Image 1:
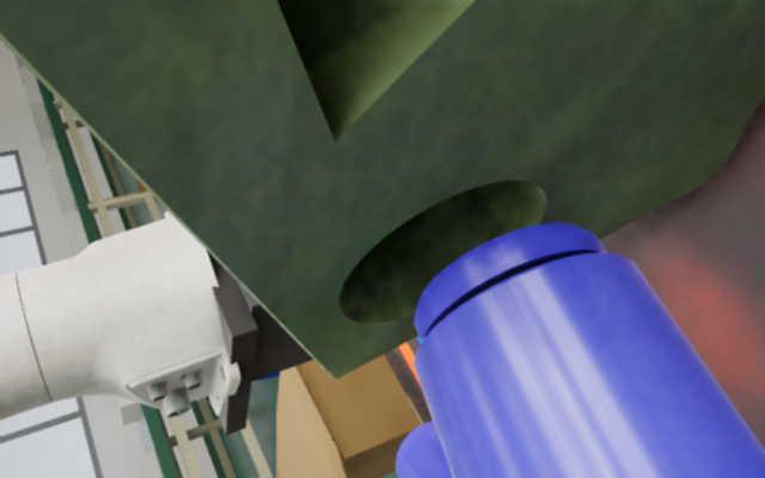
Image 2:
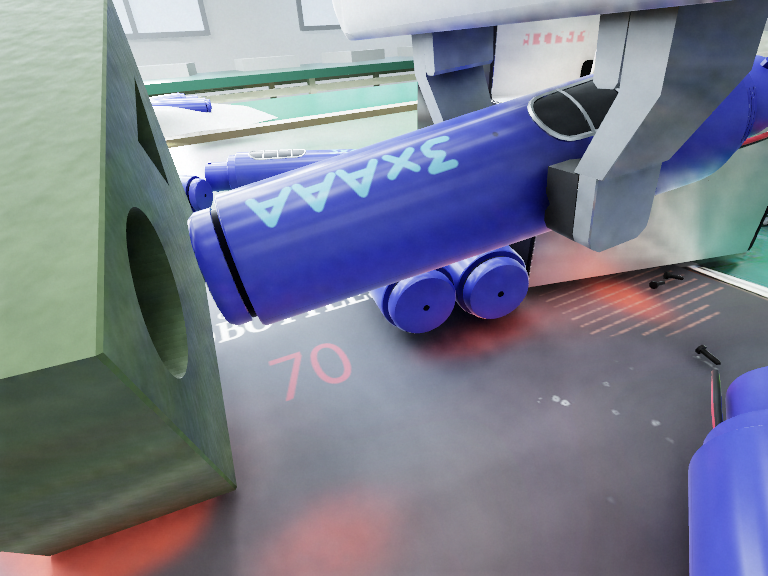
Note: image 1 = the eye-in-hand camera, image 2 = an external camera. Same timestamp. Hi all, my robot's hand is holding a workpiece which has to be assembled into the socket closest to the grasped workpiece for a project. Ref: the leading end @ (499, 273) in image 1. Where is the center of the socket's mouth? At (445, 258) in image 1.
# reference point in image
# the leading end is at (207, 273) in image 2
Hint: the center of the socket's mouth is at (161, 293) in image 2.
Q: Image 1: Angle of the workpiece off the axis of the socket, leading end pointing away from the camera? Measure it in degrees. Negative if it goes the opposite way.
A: 5
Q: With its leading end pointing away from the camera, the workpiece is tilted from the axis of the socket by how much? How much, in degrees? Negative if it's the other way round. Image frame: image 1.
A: 5
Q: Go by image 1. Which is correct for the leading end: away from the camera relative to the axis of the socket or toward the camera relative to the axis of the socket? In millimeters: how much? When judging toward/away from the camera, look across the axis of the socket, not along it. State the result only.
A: toward, 5.9 mm
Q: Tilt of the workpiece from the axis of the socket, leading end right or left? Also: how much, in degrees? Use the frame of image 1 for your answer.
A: right, 5 degrees
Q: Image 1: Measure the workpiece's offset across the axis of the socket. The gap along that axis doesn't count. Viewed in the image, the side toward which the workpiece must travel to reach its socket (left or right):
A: Left
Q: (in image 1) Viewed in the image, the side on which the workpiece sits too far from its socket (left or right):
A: Right
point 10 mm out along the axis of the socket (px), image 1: (477, 312)
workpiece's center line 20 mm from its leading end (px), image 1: (566, 405)
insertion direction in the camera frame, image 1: [-0.43, -0.78, 0.44]
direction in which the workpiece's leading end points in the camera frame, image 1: [-0.33, -0.80, 0.51]
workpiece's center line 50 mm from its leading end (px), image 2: (401, 209)
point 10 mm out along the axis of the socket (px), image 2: (212, 282)
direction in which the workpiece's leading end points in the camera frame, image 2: [-0.91, 0.34, -0.23]
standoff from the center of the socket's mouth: 8.7 mm
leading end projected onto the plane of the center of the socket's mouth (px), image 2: (166, 282)
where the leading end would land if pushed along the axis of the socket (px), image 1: (469, 226)
